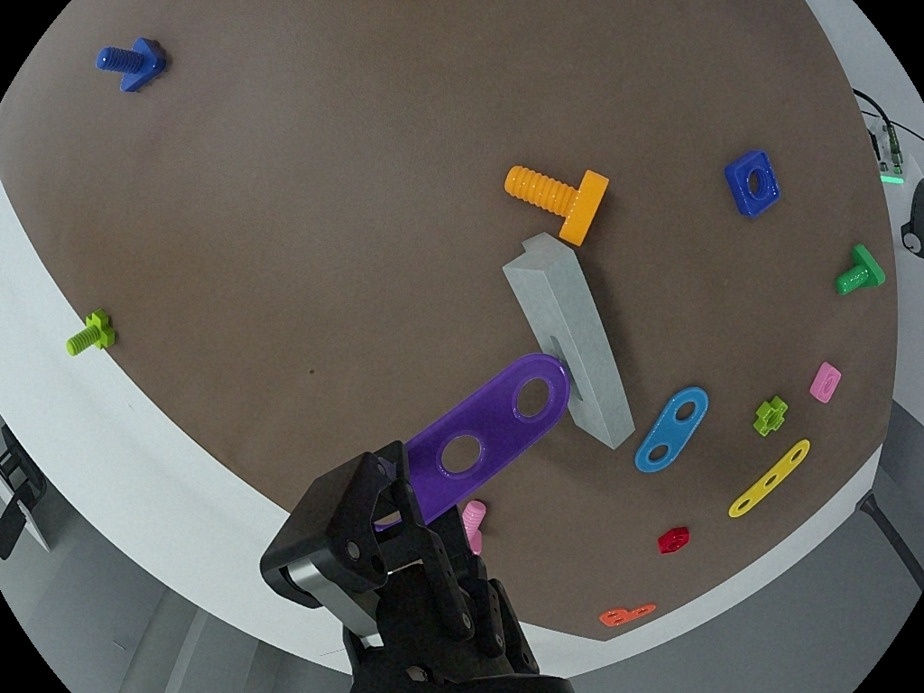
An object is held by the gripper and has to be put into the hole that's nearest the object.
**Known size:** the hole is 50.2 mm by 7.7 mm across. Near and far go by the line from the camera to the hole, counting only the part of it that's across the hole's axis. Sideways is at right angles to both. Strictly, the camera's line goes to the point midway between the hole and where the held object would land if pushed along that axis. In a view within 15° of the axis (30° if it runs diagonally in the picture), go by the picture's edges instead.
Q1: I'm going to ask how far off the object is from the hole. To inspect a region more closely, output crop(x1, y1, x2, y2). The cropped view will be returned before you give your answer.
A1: crop(360, 270, 590, 500)
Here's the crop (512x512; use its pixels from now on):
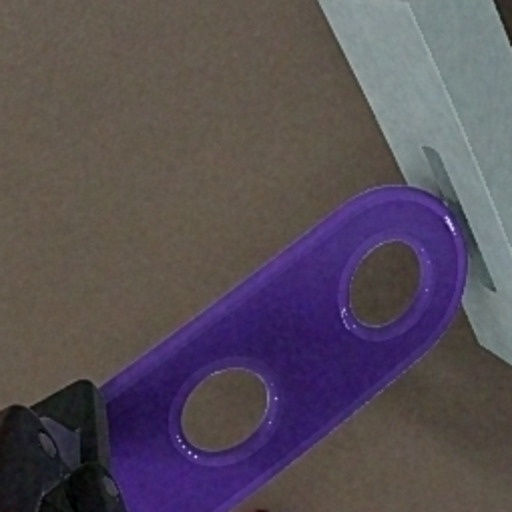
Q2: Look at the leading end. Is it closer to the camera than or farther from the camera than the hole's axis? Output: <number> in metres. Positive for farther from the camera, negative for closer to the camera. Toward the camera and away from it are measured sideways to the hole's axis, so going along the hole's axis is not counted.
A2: 0.000
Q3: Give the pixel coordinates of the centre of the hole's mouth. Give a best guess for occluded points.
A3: [461, 222]
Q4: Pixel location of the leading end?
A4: [458, 224]
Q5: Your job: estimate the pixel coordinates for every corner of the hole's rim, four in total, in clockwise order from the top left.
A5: [420, 143], [437, 149], [498, 294], [481, 285]
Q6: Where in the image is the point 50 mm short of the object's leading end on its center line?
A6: [314, 341]
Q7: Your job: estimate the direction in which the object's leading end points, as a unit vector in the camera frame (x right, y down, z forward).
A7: [0.79, -0.57, 0.22]
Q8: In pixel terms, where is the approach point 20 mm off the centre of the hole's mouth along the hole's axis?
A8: [405, 267]
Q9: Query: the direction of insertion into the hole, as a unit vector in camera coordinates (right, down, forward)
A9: [0.81, -0.56, 0.17]
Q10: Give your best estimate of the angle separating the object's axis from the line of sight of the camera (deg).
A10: 67°
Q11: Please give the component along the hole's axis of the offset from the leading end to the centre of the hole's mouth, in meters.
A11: 0.001 m
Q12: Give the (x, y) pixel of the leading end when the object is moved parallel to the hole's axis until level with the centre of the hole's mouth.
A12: [460, 222]
